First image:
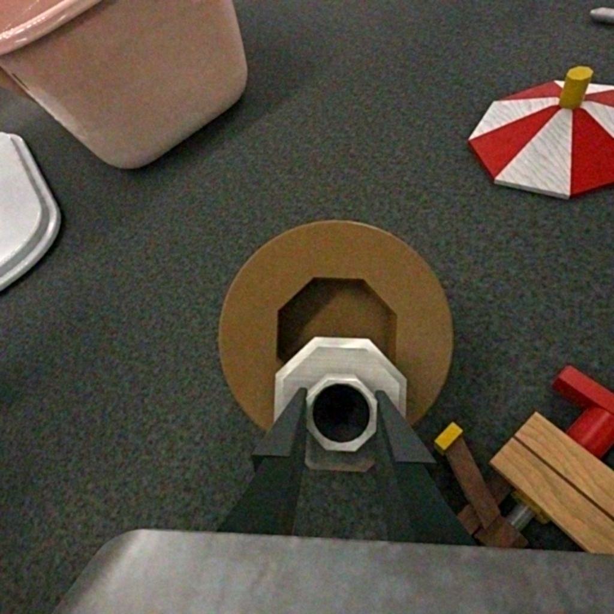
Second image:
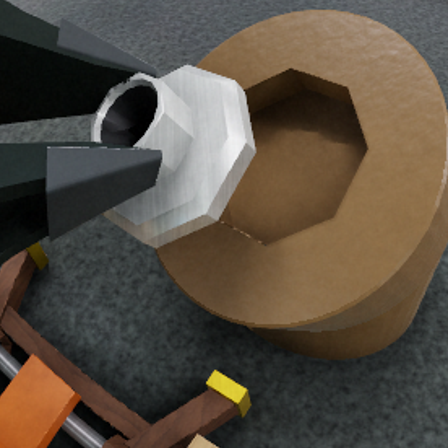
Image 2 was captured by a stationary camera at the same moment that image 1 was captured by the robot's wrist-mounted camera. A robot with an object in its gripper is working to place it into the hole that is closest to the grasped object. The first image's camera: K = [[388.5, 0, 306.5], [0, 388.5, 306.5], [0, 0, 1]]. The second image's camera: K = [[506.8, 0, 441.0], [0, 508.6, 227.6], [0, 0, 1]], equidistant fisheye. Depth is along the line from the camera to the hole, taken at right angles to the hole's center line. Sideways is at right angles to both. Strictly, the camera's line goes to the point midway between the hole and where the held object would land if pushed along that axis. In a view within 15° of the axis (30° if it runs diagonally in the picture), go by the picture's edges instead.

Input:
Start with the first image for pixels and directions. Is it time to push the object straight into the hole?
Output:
No. Tilt the object's rear end 4° right and 2° down in the image, pivoting on its leading end. Move the object 21.7 mm up in the image. Then push it straight in.
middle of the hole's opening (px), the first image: (336,337)
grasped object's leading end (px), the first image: (339,400)
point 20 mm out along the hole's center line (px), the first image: (341,341)
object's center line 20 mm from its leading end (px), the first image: (341,412)
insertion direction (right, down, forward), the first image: [-0.01, 0.01, 1.00]
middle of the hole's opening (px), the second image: (277,151)
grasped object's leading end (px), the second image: (175,156)
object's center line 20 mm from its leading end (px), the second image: (131,121)
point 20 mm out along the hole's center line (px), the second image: (245,123)
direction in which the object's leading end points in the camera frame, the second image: [0.10, 0.29, 0.95]
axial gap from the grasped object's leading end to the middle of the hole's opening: 20.6 mm
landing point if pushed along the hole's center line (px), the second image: (214,179)
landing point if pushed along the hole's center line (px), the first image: (334,389)
